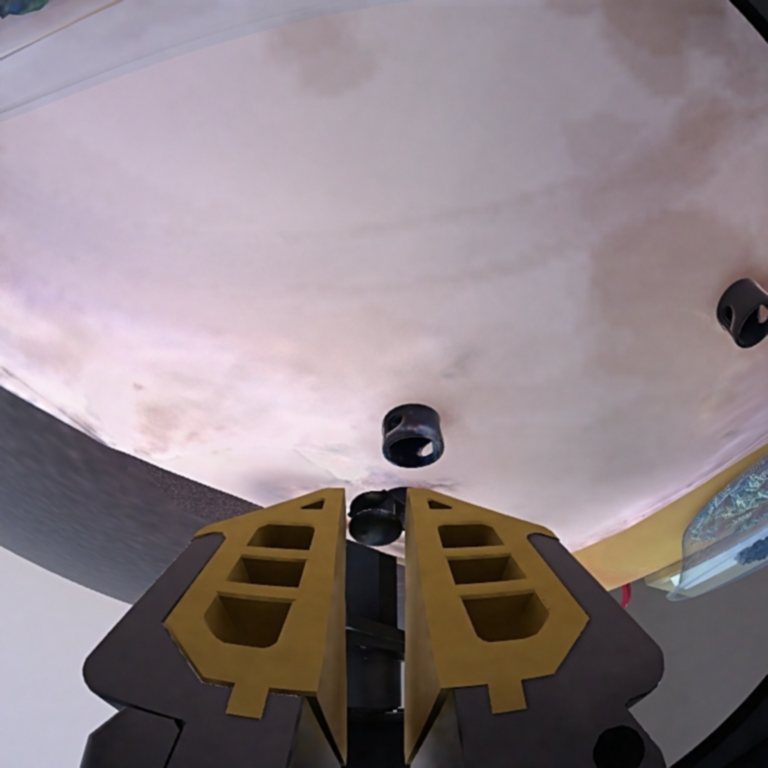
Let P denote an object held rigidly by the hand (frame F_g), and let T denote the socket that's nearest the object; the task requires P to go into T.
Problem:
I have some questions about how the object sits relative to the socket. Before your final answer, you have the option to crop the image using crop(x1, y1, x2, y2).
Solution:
crop(250, 370, 480, 600)
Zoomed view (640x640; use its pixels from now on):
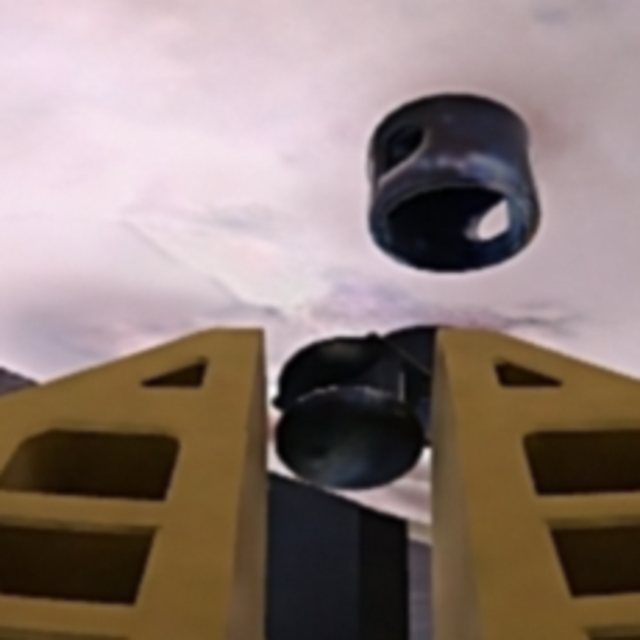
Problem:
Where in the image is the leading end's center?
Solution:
(349, 384)
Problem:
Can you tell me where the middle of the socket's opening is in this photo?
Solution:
(455, 229)
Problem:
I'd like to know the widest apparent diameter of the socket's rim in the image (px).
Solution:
143
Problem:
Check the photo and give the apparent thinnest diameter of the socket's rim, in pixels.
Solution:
81
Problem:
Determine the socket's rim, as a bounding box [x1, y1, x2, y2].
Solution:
[383, 186, 525, 267]
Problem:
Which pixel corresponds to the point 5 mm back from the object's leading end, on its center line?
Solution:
(349, 426)
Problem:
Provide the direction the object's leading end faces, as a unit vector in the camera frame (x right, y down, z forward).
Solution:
[-0.01, -0.49, 0.87]
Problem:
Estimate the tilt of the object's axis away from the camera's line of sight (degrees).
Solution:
47
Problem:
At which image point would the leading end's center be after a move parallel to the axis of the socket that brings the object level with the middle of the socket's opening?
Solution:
(351, 267)
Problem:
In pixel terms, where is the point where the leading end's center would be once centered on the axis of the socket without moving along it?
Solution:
(461, 351)
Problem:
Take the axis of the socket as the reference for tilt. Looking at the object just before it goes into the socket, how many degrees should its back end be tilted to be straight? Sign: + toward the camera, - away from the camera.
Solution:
-16°
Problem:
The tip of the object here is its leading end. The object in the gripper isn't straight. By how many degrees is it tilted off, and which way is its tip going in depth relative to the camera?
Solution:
16°, tip away from the camera
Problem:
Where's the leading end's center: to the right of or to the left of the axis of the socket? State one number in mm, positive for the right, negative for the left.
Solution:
-9.9
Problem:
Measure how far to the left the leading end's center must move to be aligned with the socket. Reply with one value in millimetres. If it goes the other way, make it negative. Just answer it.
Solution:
-9.9
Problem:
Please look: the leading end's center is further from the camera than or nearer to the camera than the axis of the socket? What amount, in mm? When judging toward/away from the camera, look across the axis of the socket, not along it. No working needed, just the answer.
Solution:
6.2 mm further
